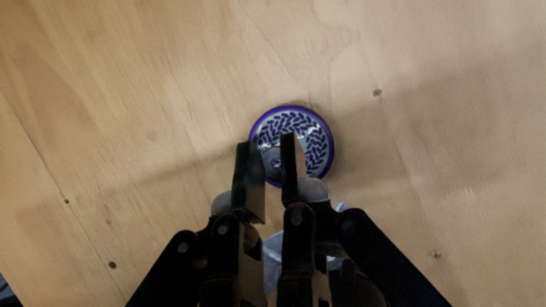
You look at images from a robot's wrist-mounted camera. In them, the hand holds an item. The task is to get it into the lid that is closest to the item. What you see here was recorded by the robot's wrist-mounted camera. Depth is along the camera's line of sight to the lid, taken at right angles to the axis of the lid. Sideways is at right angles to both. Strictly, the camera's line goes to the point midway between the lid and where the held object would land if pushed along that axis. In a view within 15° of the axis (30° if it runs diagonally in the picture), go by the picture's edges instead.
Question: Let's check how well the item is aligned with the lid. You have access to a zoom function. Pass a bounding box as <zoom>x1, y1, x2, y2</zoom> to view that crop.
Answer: <zoom>220, 80, 390, 250</zoom>
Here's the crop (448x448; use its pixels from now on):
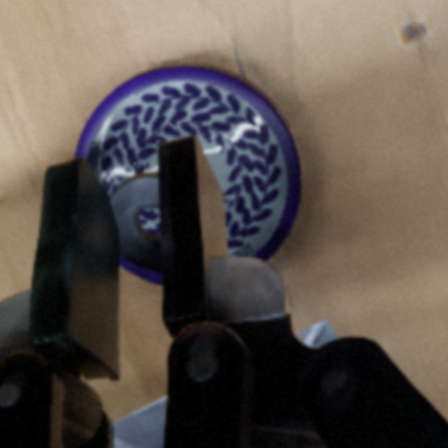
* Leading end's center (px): (156, 219)
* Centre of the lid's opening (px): (183, 183)
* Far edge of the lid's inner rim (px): (139, 265)
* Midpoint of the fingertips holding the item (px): (138, 182)
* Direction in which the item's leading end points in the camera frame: [0.20, -0.33, 0.92]
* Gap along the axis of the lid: 61.3 mm
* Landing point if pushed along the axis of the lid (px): (192, 152)
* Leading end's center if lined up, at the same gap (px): (144, 259)

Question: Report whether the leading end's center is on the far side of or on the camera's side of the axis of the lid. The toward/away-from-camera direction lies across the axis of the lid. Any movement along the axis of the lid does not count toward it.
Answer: Camera's side

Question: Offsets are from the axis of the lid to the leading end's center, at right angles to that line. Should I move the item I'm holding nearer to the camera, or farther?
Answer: I should move it farther.
